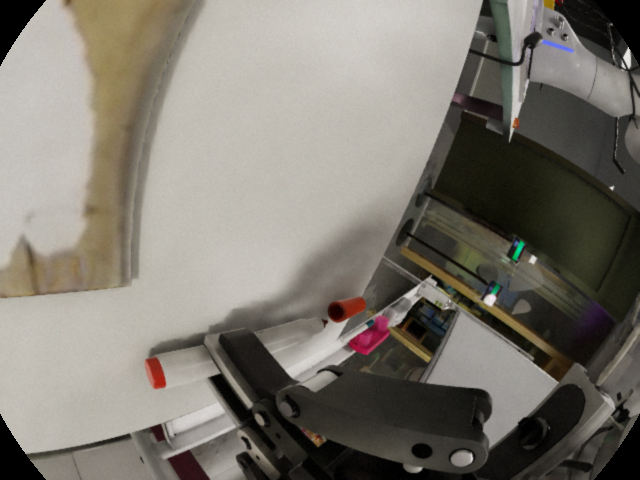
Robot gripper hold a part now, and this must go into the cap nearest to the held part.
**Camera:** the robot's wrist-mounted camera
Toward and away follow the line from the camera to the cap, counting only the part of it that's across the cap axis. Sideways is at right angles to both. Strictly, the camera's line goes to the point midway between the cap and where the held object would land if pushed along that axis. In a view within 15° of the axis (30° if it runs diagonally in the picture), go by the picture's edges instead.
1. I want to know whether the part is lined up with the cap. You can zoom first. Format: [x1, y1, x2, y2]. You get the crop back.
[290, 260, 390, 360]
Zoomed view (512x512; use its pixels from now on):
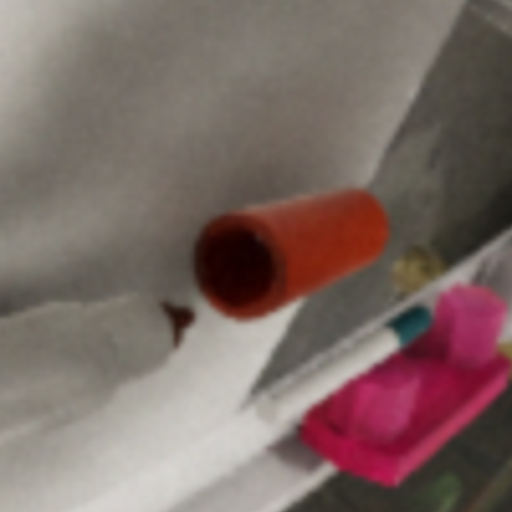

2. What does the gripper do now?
Shift the part 4.1 mm up in the image and 4.1 mm closer to the camera. Then guide it straight in.
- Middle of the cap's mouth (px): (237, 267)
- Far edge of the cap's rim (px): (206, 279)
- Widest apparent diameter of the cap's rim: 82 px
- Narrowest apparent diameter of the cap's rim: 68 px
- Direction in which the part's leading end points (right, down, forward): [0.59, 0.04, 0.80]
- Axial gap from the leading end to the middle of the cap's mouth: 8.2 mm
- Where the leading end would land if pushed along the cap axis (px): (225, 301)
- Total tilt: 1°
